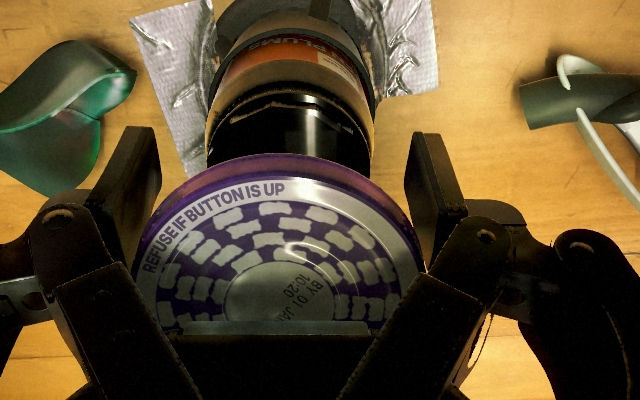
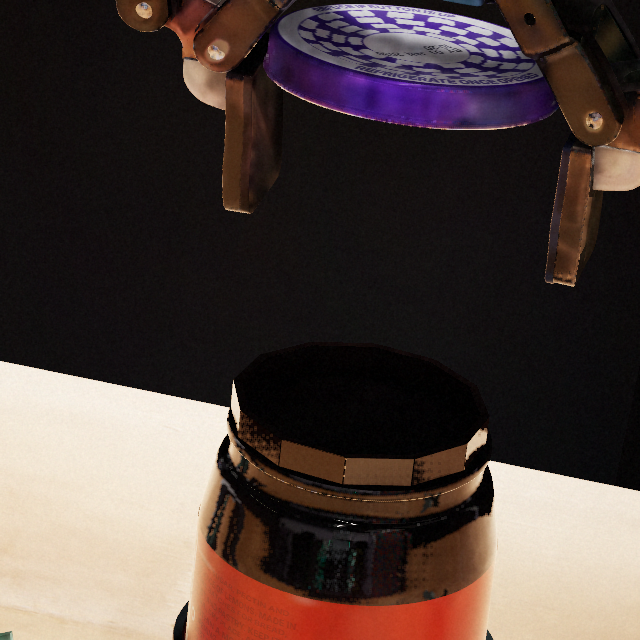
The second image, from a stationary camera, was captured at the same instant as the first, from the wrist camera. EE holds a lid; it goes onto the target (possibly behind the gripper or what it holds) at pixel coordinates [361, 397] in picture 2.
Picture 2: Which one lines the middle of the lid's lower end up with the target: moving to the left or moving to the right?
left

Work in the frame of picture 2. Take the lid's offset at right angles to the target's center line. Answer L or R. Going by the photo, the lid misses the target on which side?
R

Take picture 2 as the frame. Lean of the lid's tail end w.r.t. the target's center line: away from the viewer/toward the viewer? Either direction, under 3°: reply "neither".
away

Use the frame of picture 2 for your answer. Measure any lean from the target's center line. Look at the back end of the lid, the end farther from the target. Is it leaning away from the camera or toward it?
Away

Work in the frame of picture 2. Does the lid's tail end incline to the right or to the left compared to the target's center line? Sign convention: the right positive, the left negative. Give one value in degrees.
1.0

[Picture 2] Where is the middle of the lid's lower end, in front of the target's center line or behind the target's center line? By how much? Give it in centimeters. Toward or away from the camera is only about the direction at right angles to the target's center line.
1.14 cm behind

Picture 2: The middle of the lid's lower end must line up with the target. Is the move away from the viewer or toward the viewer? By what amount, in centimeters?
1.14 cm toward
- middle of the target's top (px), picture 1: (287, 183)
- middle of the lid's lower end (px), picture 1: (281, 286)
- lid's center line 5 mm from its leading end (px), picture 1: (280, 299)
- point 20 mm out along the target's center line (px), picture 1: (286, 211)
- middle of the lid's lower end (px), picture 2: (411, 82)
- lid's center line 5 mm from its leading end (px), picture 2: (414, 61)
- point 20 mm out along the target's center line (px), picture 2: (370, 319)
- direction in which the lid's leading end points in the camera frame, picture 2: [-0.12, 0.92, 0.37]
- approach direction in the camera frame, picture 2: [-0.10, 0.90, 0.43]
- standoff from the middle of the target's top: 7.39 cm
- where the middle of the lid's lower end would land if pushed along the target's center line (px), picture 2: (377, 377)
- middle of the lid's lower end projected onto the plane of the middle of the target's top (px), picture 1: (288, 153)
